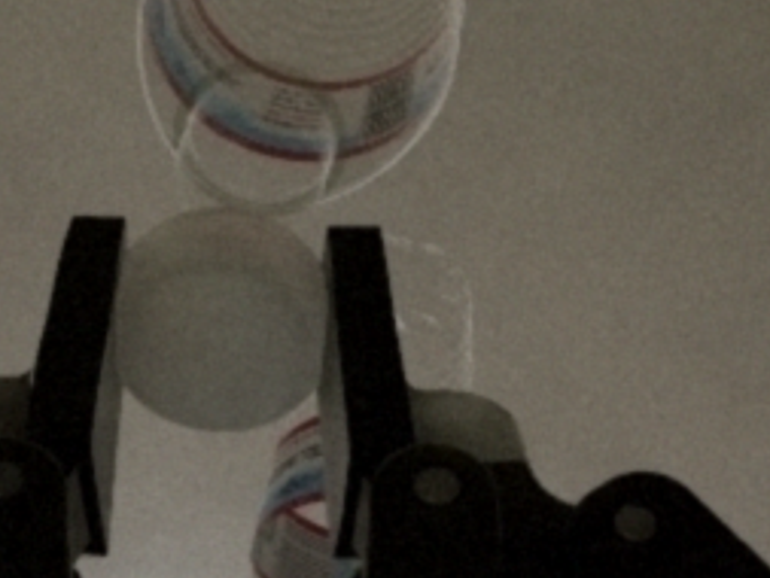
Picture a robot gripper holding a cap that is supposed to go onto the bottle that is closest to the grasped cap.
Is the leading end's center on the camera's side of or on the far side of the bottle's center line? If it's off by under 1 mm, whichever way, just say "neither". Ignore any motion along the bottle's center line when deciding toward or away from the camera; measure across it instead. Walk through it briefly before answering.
Leading end at (220, 304), bottle at (248, 175)
Gap along the axis ≈ 22.9 mm
Pushed straight on, it lands at (249, 209)
Its miss has a component of 32.0 px away from the camera
Scale that way ≈ 5.53 px/mm
Offset = 32.0 / 5.53 = 5.8 mm
Answer: Far side
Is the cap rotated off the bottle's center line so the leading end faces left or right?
Left
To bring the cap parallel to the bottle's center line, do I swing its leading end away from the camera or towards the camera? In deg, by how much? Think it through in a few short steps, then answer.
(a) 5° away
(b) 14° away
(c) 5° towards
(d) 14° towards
If it were straight, the cap would be seen about 41° from end-on
It's seen about 27° from end-on
Its rear end leans 41 - 27 = 14° towards the camera, so its leading end points away from the camera
Answer: d
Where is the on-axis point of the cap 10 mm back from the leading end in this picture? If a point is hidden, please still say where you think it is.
(220, 340)
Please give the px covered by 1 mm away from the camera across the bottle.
5.7
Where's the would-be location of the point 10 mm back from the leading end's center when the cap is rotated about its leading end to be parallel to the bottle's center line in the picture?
(205, 354)
